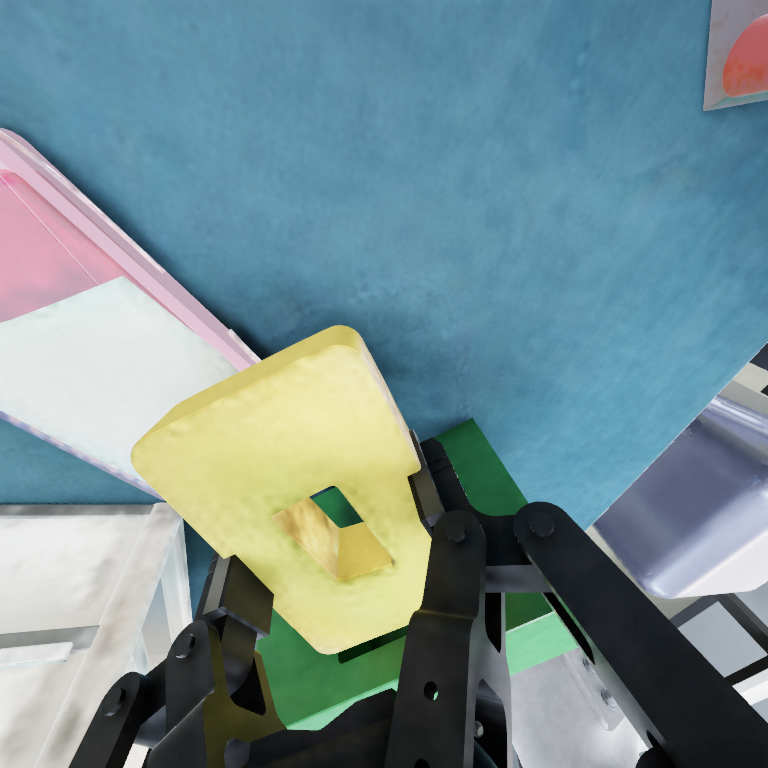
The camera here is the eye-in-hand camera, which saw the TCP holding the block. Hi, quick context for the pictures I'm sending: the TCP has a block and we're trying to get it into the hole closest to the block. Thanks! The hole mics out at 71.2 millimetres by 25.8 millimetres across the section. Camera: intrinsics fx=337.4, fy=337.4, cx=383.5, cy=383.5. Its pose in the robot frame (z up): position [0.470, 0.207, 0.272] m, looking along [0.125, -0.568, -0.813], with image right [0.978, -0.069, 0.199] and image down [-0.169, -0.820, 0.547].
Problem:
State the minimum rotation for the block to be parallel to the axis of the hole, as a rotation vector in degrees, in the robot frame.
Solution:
[11, 5, 2]
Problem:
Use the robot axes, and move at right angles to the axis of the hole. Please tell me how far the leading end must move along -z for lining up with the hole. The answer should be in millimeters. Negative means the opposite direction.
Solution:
+2.9
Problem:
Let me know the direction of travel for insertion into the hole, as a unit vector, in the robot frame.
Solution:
[0.38, -0.92, 0.00]
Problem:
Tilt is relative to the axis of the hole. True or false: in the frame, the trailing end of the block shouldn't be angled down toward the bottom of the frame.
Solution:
False
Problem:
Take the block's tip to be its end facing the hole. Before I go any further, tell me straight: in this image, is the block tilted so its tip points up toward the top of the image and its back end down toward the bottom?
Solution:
No
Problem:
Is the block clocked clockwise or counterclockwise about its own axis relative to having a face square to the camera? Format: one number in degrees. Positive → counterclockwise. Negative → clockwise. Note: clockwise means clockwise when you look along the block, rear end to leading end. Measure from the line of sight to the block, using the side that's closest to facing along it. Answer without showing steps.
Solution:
-26
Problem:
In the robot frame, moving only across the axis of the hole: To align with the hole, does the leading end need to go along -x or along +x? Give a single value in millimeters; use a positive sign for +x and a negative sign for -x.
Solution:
-1.5
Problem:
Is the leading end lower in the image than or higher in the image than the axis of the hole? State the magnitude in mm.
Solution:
lower, 2.5 mm
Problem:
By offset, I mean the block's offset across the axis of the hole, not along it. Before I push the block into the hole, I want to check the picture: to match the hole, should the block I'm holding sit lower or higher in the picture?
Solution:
higher
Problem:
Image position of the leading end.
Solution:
(401, 596)
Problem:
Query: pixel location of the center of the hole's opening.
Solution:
(406, 598)
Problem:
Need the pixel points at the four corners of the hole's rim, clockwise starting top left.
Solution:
(334, 599), (467, 537), (493, 596), (338, 665)
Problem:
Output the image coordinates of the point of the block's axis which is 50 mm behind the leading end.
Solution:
(342, 517)
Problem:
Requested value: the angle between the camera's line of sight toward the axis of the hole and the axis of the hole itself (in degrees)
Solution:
29°
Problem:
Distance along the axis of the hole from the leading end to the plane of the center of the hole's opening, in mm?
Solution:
10.1 mm
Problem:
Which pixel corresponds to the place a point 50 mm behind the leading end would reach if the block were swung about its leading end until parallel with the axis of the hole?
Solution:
(340, 545)
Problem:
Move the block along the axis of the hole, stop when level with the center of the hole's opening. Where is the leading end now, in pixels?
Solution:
(410, 604)
